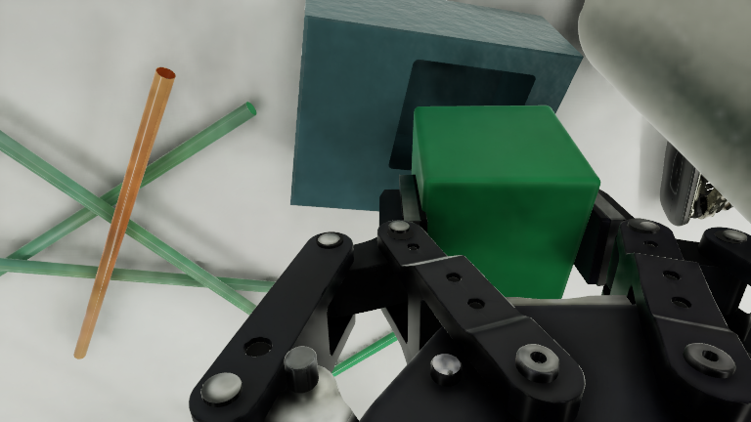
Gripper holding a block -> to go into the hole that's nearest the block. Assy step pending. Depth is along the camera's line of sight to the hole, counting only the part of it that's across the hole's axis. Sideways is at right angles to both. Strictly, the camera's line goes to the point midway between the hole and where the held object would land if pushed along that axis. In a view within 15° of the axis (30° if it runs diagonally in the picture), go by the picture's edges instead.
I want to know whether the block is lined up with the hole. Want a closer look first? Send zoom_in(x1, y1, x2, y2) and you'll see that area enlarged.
zoom_in(290, 0, 650, 360)
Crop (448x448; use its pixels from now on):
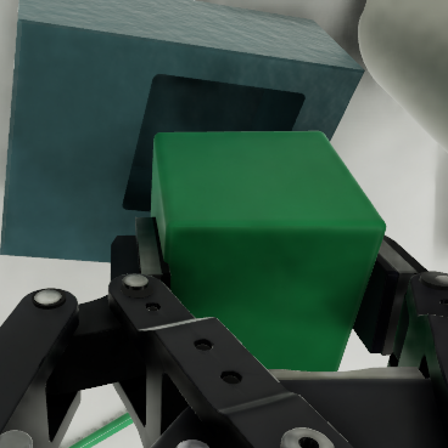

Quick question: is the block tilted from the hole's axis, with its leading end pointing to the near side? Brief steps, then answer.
Leading end at (228, 203)
50 mm back along its center line: (261, 309)
If it were straight, that would be at (278, 320)
The difference has a component of 14.5 px to the near side
At about 2.57 px/mm, that's 14.5 / 2.57 = 5.6 mm
Its tail end leans asin(5.6 / 50) = 6° that way, so its leading end points to the far side
Answer: no

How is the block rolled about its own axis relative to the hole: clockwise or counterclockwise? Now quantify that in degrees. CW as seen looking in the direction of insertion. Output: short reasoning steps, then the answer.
Across its leading end, its midline runs from (150, 203) to (306, 202)
Matched to the hole, that would run from (152, 191) to (302, 214)
So it's rolled about 11° counterclockwise
Answer: counterclockwise, 11°

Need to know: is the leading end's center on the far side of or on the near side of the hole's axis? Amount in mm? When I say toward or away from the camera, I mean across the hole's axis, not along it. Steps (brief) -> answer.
Leading end at (228, 203), hole at (208, 155)
Gap along the axis ≈ 20.6 mm
Pushed straight in, it lands at (213, 167)
Its miss has a component of 13.7 px to the far side
Scale that way ≈ 2.41 px/mm
Offset = 13.7 / 2.41 = 5.7 mm
Answer: far side, 5.7 mm

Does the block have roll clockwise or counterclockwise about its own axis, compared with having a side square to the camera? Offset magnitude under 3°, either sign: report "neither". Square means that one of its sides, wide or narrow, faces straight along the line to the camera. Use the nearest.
clockwise
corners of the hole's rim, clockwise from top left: (154, 72), (307, 94), (252, 221), (121, 209)
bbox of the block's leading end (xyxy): [148, 128, 323, 265]
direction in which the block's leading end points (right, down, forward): [0.01, -0.61, 0.79]
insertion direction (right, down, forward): [-0.09, -0.66, 0.74]
